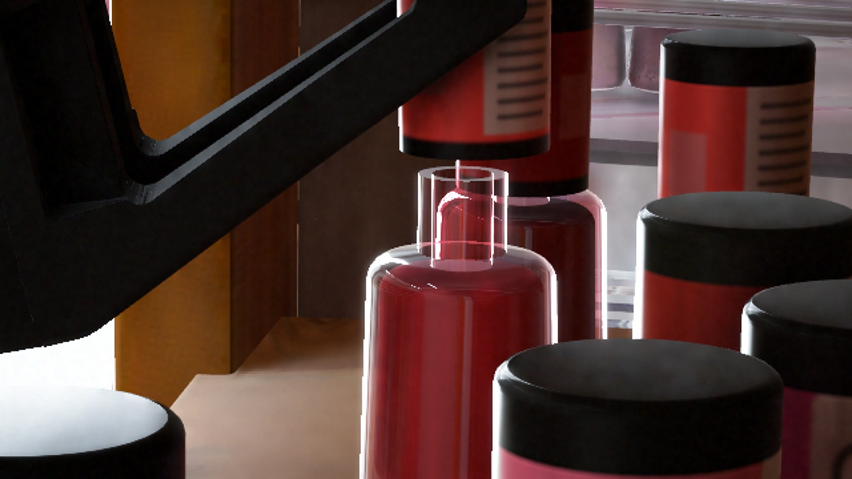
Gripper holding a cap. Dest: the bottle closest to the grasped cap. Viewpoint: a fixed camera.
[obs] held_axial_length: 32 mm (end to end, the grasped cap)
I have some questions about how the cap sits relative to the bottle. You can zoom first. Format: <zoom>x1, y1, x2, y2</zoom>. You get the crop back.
<zoom>360, 20, 620, 280</zoom>
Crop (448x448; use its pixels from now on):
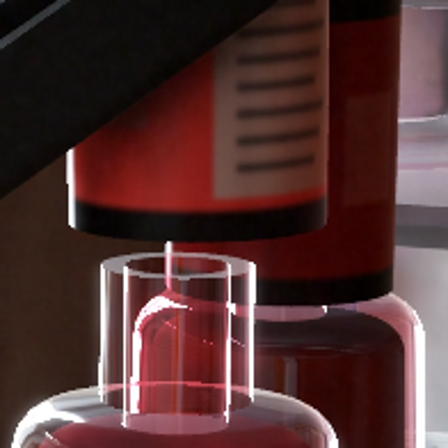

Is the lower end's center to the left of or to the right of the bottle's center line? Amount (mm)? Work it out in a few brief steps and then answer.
Lower end at (197, 221), bottle at (178, 265)
Gap along the axis ≈ 4.3 mm
Pushed straight on, it lands at (197, 272)
Its miss has a component of 19.1 px to the right
Scale that way ≈ 11.89 px/mm
Offset = 19.1 / 11.89 = 1.6 mm
Answer: Right, 1.6 mm

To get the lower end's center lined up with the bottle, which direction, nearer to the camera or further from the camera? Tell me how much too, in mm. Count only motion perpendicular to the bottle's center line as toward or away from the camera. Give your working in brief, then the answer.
Lower end at (197, 221), bottle at (178, 265)
Gap along the axis ≈ 4.3 mm
Pushed straight on, it lands at (197, 272)
Its miss has a component of 7.0 px nearer to the camera
Scale that way ≈ 2.08 px/mm
Offset = 7.0 / 2.08 = 3.4 mm
Answer: Further, 3.4 mm

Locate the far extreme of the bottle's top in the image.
(178, 252)

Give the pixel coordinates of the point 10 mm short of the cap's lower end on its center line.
(197, 102)

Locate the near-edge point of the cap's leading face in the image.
(197, 242)

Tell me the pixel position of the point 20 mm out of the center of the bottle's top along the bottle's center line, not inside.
(181, 28)

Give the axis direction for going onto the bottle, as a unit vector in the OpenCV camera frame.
[-0.01, 0.98, 0.20]

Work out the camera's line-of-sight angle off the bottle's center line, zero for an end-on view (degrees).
80 degrees

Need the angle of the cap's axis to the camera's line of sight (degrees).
81 degrees

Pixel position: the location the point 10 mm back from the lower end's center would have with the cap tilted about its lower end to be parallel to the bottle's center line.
(199, 102)
